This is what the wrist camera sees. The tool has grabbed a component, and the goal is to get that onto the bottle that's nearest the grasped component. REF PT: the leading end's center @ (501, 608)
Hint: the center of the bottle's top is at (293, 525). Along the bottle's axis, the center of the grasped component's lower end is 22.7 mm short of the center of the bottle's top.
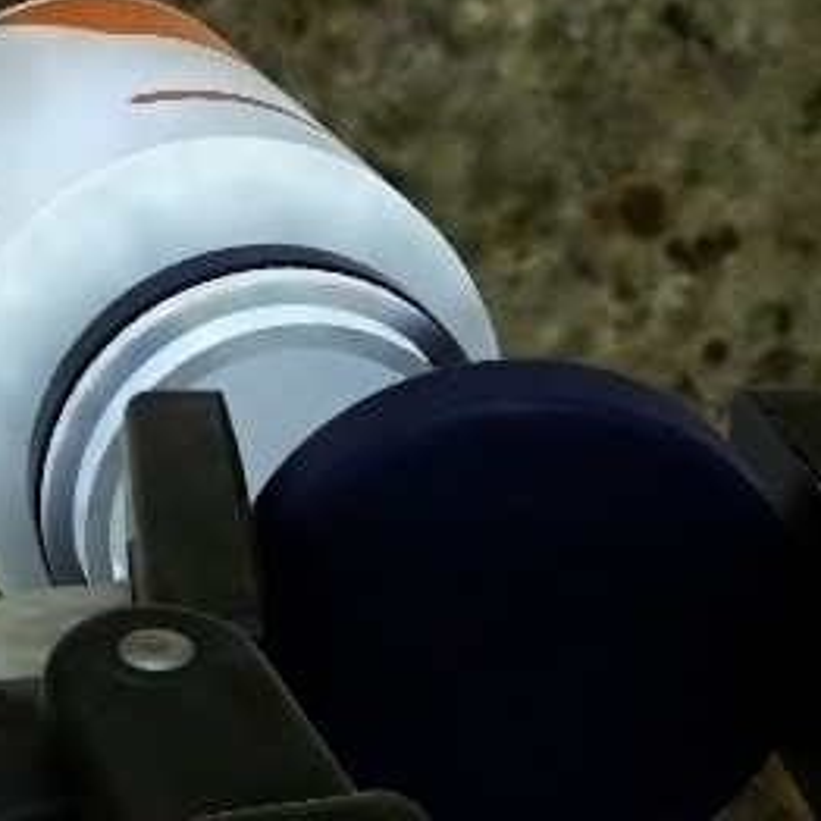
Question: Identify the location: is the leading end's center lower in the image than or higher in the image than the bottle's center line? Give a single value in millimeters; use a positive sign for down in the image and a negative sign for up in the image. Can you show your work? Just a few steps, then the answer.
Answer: Leading end at (501, 608), bottle at (293, 525)
Gap along the axis ≈ 22.7 mm
Pushed straight on, it lands at (401, 481)
Its miss has a component of 37.2 px up in the image
Scale that way ≈ 12.02 px/mm
Offset = 37.2 / 12.02 = 3.1 mm
=> -3.1

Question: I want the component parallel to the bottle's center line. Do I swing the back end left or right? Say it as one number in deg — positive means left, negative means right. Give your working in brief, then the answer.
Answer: Leading end at (501, 608)
10 mm back along its center line: (530, 696)
If it were straight, that would be at (554, 676)
The difference has a component of 21.6 px left
At about 14.93 px/mm, that's 21.6 / 14.93 = 1.4 mm
Its back end leans asin(1.4 / 10) = 8° that way, so its leading end points right
=> -8

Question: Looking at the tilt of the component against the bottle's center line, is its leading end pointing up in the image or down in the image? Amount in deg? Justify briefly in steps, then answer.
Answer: Leading end at (501, 608)
10 mm back along its center line: (530, 696)
If it were straight, that would be at (554, 676)
The difference has a component of 19.9 px down in the image
At about 14.33 px/mm, that's 19.9 / 14.33 = 1.4 mm
Its back end leans asin(1.4 / 10) = 8° that way, so its leading end points up in the image
=> 8° up
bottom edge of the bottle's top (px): (288, 721)
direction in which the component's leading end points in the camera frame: [0.00, -0.34, 0.94]
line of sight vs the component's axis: 35°
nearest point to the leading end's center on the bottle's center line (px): (377, 658)
